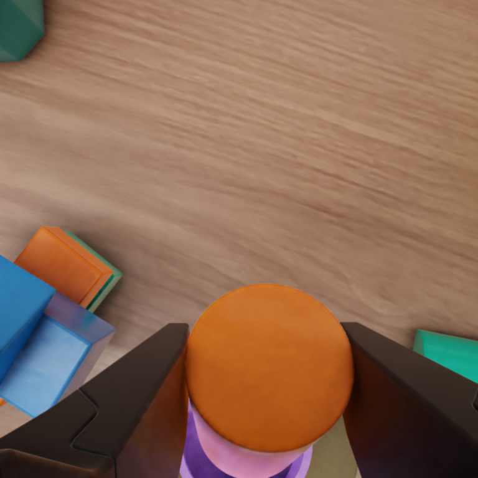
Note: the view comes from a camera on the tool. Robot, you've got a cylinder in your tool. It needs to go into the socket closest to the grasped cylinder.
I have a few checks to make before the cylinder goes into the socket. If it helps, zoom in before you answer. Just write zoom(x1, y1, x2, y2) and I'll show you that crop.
zoom(90, 248, 320, 478)
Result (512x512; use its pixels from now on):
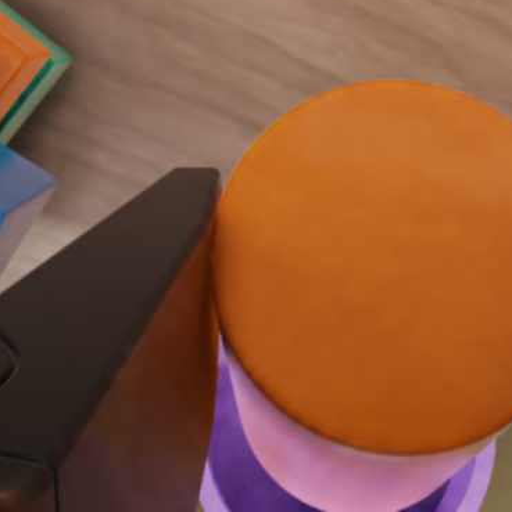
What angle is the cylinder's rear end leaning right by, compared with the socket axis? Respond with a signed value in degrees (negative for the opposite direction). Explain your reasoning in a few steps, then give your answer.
Leading end at (358, 385)
50 mm back along its center line: (390, 283)
If it were straight, that would be at (415, 351)
The difference has a component of 23.2 px left
At about 12.11 px/mm, that's 23.2 / 12.11 = 1.9 mm
Its rear end leans asin(1.9 / 50) = 2° that way, so its leading end points right
Answer: -2
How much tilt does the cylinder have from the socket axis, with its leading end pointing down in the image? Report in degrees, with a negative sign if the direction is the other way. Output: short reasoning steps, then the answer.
Leading end at (358, 385)
50 mm back along its center line: (390, 283)
If it were straight, that would be at (415, 351)
The difference has a component of 68.3 px up in the image
At about 12.55 px/mm, that's 68.3 / 12.55 = 5.4 mm
Its rear end leans asin(5.4 / 50) = 6° that way, so its leading end points down in the image
Answer: 6
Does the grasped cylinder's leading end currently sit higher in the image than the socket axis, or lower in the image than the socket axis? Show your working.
Leading end at (358, 385), socket at (342, 425)
Gap along the axis ≈ 5.7 mm
Pushed straight in, it lands at (354, 387)
Its miss has a component of 38.3 px up in the image
Scale that way ≈ 8.6 px/mm
Offset = 38.3 / 8.6 = 4.5 mm
Answer: higher
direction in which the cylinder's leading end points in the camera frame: [-0.03, 0.46, 0.89]
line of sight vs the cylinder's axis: 10°
